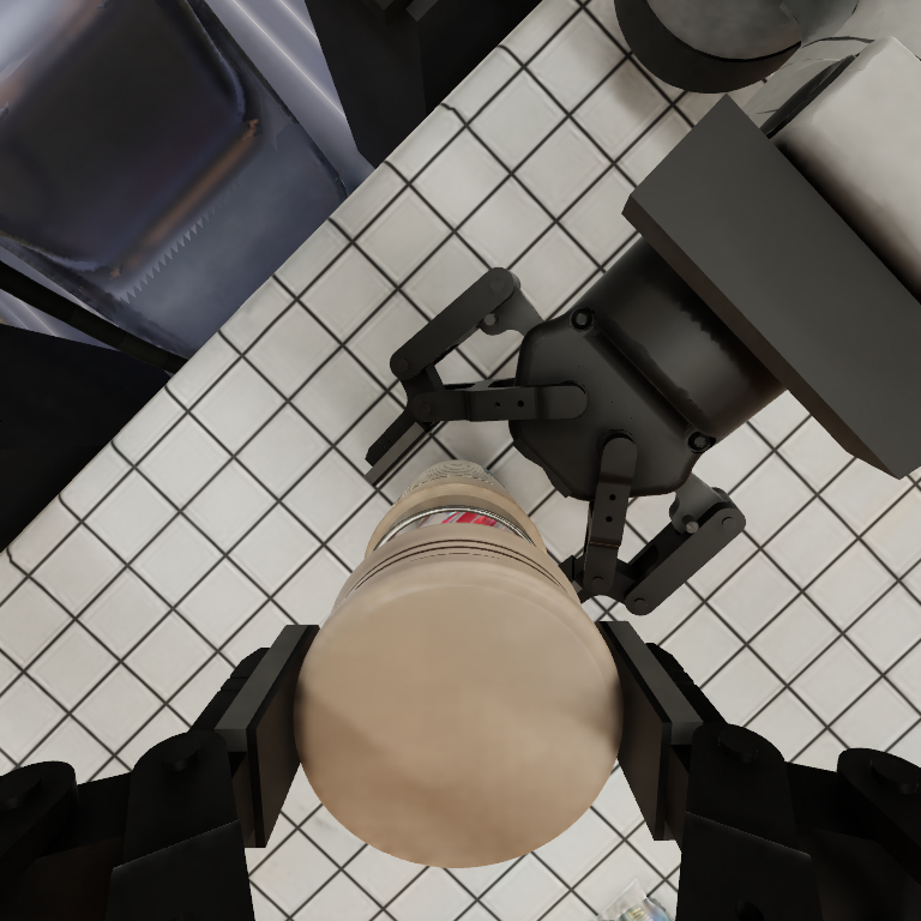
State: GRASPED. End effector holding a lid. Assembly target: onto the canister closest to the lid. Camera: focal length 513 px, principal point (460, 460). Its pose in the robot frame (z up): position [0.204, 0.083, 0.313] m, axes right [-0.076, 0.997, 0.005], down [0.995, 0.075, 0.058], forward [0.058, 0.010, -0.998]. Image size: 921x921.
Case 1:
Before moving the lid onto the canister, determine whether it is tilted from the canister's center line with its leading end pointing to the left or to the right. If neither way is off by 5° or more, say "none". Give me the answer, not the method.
none
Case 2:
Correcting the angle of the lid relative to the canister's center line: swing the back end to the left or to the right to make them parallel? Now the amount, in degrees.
left, 1°
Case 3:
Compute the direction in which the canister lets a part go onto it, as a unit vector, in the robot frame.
[0.00, 0.00, -1.00]
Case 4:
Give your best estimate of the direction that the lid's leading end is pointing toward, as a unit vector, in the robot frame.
[-0.09, -0.02, -1.00]
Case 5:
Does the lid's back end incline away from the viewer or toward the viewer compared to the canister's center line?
away
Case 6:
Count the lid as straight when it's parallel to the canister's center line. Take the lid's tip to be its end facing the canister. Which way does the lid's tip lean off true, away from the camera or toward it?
Toward
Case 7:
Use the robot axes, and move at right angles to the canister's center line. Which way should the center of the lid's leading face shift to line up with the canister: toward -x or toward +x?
-x
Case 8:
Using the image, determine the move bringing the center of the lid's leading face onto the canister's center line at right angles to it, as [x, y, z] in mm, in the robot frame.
[-4.2, -0.8, 0.0]
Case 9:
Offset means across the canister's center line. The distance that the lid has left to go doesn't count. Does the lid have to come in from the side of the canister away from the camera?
Yes
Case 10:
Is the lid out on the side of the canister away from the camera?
Yes
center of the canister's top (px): (455, 602)
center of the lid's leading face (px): (457, 647)
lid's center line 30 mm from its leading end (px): (459, 727)
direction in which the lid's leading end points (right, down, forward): [-0.02, -0.15, 0.99]
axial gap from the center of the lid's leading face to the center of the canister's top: 21.2 mm
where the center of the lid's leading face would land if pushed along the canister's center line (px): (457, 616)
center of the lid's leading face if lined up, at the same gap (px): (455, 631)
